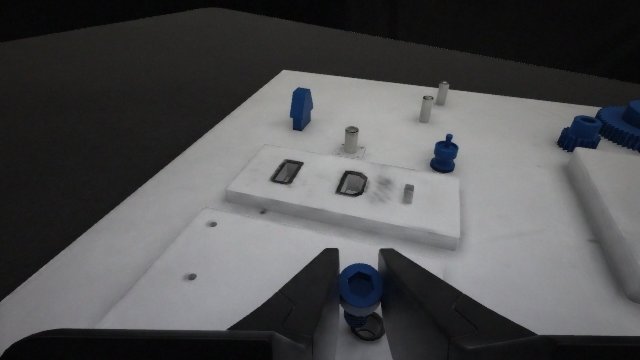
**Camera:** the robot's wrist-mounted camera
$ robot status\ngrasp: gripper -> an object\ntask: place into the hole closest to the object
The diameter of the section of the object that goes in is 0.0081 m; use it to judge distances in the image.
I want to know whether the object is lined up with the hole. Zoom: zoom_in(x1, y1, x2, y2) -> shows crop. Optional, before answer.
zoom_in(260, 210, 410, 360)
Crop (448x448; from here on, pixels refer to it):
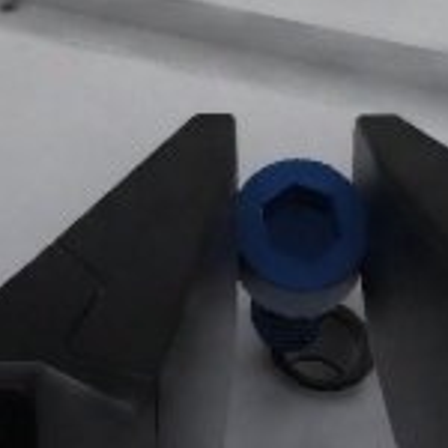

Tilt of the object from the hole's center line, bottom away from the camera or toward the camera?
away

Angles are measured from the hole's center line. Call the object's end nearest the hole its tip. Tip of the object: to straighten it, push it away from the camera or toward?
Toward
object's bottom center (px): [286, 314]
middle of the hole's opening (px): [320, 344]
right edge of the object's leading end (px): [323, 322]
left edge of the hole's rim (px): [282, 336]
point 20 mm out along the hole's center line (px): [338, 228]
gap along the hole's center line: 4 mm
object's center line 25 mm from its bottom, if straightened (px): [305, 159]
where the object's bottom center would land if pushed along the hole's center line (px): [283, 338]
